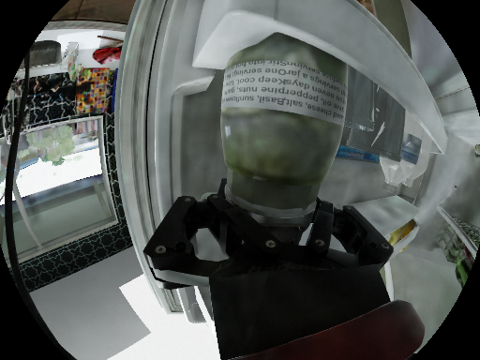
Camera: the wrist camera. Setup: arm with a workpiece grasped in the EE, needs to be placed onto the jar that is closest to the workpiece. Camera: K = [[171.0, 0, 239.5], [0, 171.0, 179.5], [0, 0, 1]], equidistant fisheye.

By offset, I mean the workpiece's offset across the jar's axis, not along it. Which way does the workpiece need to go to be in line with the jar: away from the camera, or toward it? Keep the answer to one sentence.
It needs to go toward the camera.
